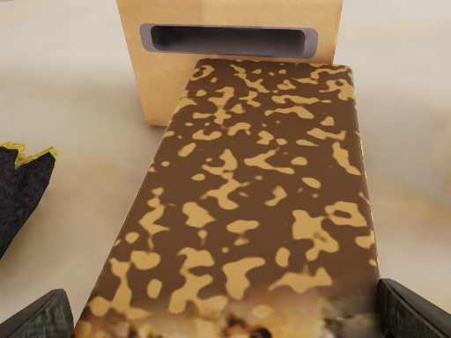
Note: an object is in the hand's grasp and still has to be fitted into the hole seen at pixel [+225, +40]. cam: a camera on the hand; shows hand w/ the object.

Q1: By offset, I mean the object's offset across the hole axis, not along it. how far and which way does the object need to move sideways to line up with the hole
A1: 27.3 mm left
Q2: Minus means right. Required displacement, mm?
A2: 27.3 mm
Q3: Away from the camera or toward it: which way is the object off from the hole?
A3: away
